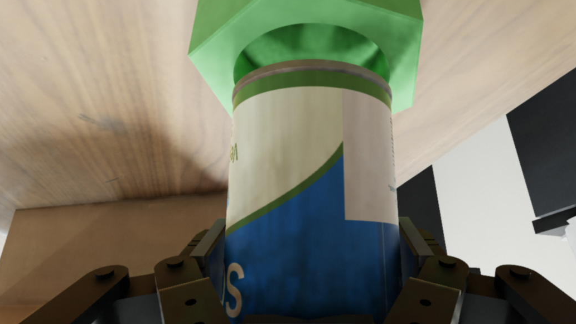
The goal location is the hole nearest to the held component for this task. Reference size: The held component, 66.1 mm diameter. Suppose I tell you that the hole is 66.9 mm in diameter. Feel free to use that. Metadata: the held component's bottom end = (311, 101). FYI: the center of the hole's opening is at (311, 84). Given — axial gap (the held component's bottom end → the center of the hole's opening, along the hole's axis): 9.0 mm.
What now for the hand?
Swing the held component's rear end 11° to the near side, pivoting on its leading end. Then guide it straight in.
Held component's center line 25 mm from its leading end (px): (312, 158)
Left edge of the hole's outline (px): (234, 84)
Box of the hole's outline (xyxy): [233, 23, 389, 125]
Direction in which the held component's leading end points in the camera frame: [0.00, -0.97, 0.25]
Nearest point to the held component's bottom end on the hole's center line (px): (311, 101)
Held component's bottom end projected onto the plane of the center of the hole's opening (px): (311, 84)
